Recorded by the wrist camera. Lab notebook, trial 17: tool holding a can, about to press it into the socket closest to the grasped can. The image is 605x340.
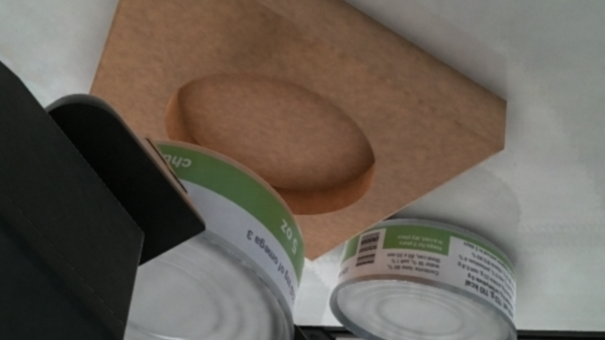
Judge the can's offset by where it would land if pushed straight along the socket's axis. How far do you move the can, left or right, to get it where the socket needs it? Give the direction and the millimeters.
16 mm right
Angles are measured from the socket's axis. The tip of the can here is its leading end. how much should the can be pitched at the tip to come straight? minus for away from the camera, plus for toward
+14.0°
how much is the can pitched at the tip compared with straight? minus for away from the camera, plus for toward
-14.0°
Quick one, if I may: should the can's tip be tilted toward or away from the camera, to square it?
Toward
